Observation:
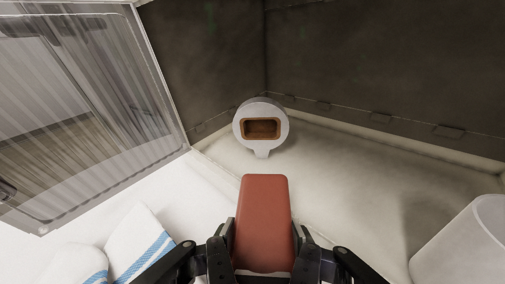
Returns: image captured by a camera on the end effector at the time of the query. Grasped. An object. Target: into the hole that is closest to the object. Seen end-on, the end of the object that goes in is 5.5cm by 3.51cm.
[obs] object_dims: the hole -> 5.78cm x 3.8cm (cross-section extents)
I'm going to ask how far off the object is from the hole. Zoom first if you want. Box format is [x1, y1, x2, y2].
[190, 74, 400, 284]
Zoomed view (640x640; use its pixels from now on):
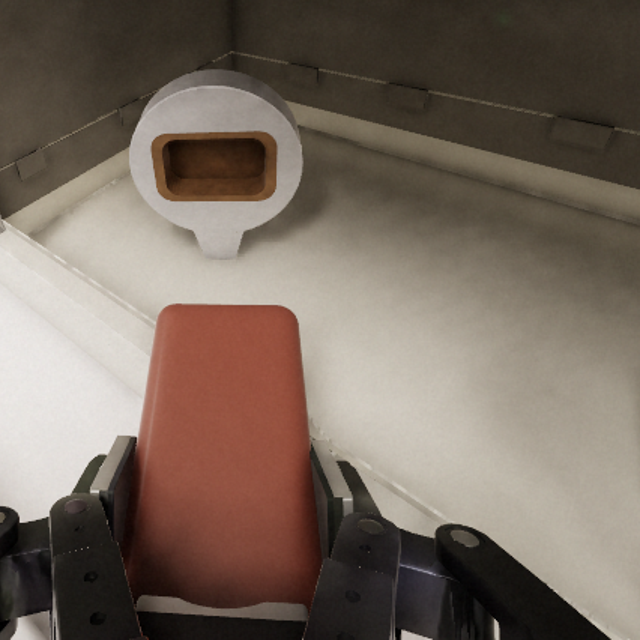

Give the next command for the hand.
Tilt the object's back end 6 degrees towards the camera, pivoting on its leading end. Move the object 13.2 mm left and 9.7 mm towards the camera. Then slide it straight in.

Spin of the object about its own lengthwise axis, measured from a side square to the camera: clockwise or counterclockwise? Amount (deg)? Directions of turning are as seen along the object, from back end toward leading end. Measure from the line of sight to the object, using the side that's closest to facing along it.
3 degrees counterclockwise

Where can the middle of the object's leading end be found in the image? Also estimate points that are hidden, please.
(227, 321)

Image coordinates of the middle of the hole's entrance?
(214, 168)

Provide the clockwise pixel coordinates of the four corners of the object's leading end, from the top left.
(165, 300), (288, 302), (285, 342), (173, 339)

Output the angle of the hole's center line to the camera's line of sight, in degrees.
32

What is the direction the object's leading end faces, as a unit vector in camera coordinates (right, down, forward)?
[0.08, -0.68, 0.73]

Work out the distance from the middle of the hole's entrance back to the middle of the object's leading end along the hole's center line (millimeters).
99.9

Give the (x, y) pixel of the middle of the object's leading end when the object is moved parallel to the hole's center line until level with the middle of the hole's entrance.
(235, 184)

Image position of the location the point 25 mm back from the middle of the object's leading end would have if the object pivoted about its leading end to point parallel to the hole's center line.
(224, 375)
